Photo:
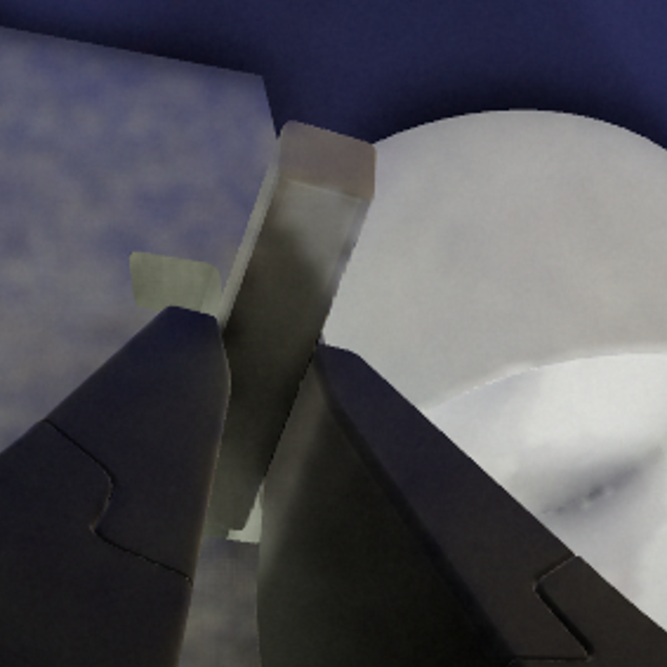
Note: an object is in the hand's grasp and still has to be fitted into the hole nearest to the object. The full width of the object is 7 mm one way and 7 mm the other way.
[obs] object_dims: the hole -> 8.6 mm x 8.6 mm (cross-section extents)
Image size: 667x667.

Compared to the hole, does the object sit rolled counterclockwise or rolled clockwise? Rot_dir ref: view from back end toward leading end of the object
Clockwise
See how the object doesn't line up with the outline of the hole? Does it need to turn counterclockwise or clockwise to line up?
counterclockwise
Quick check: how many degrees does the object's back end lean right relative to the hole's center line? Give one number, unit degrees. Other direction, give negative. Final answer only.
1
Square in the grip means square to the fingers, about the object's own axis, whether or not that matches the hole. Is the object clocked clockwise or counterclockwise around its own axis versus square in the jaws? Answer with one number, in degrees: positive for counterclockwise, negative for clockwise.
-3
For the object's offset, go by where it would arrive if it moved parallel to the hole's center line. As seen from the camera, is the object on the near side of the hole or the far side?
near
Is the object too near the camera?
Yes
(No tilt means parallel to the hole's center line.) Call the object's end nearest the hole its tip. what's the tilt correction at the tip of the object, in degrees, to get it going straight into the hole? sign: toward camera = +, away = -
+4°
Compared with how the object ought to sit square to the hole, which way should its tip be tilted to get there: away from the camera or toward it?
Toward it
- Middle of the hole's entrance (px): [208, 498]
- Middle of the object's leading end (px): [204, 491]
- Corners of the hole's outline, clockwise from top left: [152, 454], [254, 470], [267, 544], [160, 529]
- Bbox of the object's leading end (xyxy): [156, 448, 251, 536]
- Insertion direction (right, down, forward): [-0.26, 0.87, 0.41]
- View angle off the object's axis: 48°
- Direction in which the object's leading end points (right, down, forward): [-0.26, 0.84, 0.48]
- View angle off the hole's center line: 51°
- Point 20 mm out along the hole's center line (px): [279, 298]
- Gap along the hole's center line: 3.8 mm
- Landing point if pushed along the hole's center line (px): [192, 528]
